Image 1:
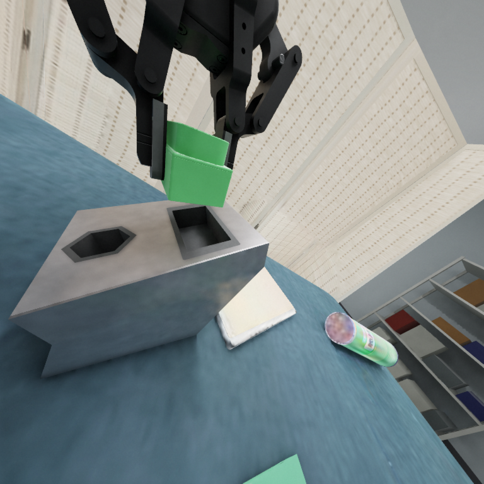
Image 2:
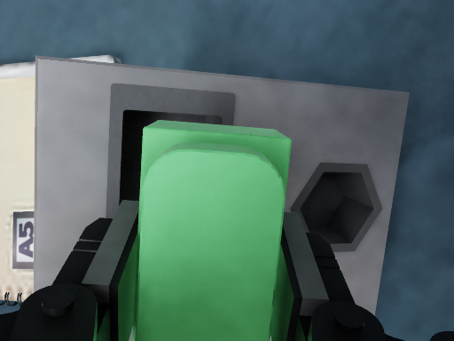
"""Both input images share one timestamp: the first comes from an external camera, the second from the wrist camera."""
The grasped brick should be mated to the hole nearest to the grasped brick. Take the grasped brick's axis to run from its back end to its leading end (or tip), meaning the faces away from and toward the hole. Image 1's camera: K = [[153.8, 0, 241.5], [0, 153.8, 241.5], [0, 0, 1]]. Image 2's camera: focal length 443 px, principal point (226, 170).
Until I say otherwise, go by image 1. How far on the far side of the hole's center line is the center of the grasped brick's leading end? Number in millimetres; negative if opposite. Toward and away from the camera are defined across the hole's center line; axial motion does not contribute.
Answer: -1

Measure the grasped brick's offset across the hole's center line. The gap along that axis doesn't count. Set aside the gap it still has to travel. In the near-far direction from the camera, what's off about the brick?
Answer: It's too near the camera.

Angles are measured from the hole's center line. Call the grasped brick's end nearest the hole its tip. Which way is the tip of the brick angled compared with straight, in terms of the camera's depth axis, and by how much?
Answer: Toward the camera, 3°

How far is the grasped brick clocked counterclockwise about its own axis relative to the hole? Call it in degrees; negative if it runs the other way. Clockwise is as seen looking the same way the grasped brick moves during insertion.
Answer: 0

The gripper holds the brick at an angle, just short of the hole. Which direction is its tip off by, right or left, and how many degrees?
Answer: Left, 16 degrees

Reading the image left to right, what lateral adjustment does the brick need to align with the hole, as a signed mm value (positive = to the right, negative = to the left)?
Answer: +5 mm

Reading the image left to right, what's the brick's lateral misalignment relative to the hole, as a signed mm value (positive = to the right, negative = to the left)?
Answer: -5 mm
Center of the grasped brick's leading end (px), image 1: (186, 187)
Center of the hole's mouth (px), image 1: (198, 223)
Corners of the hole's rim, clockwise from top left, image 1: (171, 210), (205, 205), (231, 239), (186, 251)
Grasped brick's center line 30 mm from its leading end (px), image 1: (193, 139)
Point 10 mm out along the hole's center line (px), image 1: (196, 213)
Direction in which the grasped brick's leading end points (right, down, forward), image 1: [-0.31, 0.83, 0.47]
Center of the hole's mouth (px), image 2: (168, 208)
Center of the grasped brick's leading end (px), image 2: (208, 240)
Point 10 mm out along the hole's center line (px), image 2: (174, 217)
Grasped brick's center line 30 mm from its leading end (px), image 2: (206, 287)
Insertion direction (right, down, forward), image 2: [-0.30, -0.19, 0.93]
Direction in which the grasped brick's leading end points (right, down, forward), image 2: [-0.03, -0.18, 0.98]
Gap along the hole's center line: 31 mm
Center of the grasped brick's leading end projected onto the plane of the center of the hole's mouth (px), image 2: (183, 208)
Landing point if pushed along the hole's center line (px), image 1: (192, 224)
